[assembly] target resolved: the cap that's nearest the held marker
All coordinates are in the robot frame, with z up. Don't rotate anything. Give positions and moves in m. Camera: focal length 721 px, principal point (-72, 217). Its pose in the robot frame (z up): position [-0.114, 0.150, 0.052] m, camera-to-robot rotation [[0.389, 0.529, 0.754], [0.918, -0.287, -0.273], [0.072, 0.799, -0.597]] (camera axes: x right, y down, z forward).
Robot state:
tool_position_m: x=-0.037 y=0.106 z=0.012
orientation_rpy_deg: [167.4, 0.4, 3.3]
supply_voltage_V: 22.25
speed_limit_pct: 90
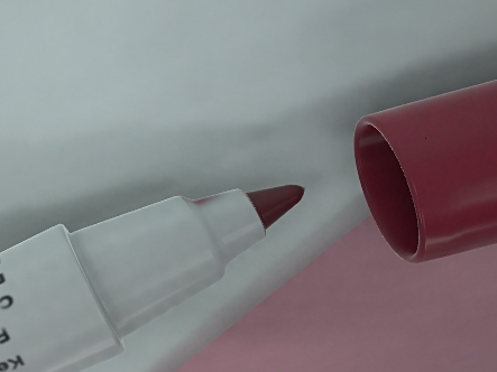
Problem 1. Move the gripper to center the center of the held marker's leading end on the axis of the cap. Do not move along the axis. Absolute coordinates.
x=-0.039 y=0.106 z=0.016

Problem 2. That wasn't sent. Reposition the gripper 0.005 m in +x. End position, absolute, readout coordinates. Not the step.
x=-0.032 y=0.106 z=0.012
